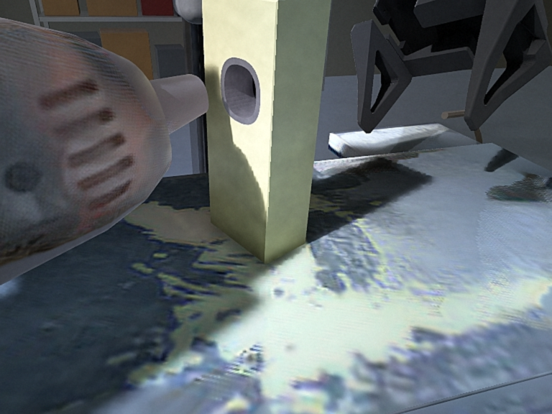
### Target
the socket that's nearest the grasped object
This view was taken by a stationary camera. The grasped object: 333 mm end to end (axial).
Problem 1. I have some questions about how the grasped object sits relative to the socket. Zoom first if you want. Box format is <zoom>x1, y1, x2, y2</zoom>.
<zoom>20, 0, 310, 290</zoom>
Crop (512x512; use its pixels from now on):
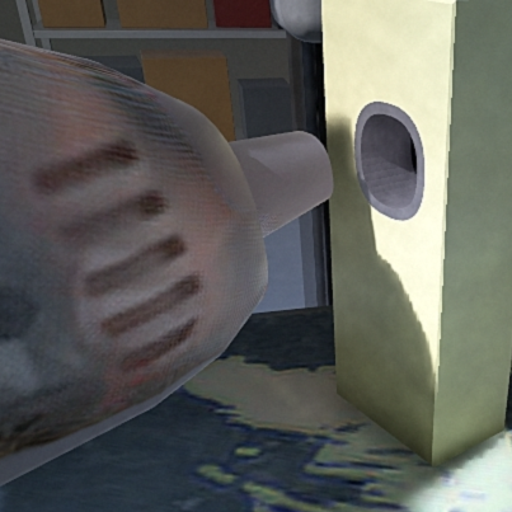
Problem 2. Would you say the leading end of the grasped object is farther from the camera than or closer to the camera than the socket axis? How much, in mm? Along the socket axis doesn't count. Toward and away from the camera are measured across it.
15.4 mm farther
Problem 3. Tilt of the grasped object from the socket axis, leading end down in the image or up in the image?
Up
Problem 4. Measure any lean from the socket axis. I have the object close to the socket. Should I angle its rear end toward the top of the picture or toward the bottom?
Top
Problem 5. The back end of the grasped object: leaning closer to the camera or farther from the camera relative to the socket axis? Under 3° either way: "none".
none
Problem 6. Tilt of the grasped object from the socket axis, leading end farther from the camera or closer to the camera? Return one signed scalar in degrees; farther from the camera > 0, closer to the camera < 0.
2
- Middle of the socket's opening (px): (387, 162)
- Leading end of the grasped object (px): (310, 165)
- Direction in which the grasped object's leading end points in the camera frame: [0.68, -0.45, 0.58]
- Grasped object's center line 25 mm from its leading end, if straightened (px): (211, 183)
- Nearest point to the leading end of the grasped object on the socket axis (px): (348, 169)
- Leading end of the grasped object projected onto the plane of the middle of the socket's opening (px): (349, 159)
